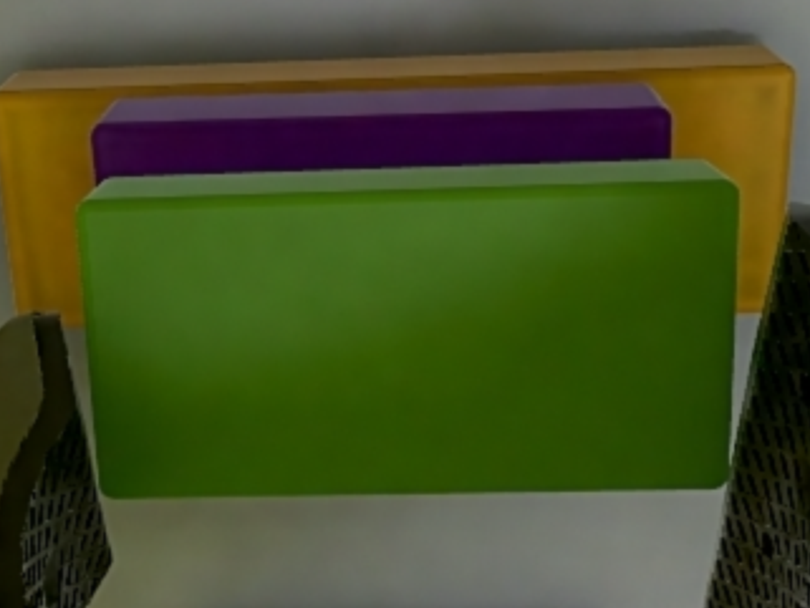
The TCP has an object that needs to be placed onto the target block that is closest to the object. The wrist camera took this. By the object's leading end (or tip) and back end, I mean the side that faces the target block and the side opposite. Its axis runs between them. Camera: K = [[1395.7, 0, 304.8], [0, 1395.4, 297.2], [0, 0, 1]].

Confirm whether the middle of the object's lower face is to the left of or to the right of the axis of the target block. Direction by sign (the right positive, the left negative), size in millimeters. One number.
2.6
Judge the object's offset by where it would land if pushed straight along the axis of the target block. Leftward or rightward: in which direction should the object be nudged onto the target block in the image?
Leftward
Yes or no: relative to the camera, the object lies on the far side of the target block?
Yes
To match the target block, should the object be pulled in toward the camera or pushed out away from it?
Pulled in
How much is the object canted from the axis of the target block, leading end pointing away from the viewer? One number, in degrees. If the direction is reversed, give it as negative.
6
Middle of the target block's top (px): [380, 253]
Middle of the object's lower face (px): [404, 311]
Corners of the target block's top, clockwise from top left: [83, 122], [678, 105], [664, 378], [111, 386]
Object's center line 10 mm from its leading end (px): [405, 340]
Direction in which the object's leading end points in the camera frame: [0.06, -0.26, 0.96]
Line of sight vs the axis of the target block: 20°
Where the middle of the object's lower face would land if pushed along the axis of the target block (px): [404, 282]
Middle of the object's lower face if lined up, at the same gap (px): [379, 280]
